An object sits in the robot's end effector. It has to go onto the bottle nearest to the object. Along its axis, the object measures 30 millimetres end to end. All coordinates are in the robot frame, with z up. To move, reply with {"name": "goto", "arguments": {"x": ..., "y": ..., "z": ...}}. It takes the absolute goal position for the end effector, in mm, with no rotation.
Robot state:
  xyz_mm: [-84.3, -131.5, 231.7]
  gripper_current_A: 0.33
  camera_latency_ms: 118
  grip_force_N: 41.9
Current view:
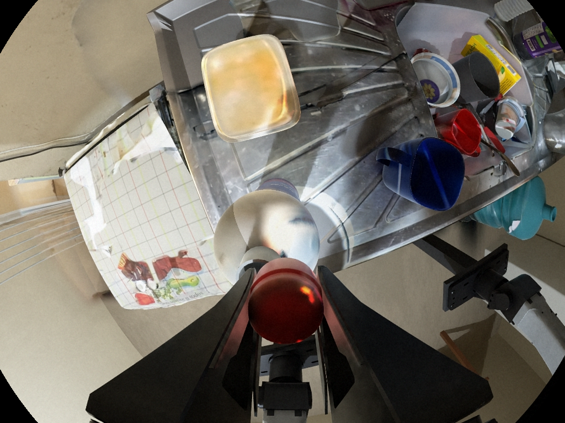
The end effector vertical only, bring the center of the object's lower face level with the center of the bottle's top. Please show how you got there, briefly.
Now at [-84.3, -131.5, 231.7]
Move by [0.0, 0.0, -5.8]
x: -84.3 + 0.0 = -84.3
y: -131.5 + 0.0 = -131.5
z: 231.7 - 5.8 = 225.9
Answer: {"name": "goto", "arguments": {"x": -84.3, "y": -131.5, "z": 225.9}}
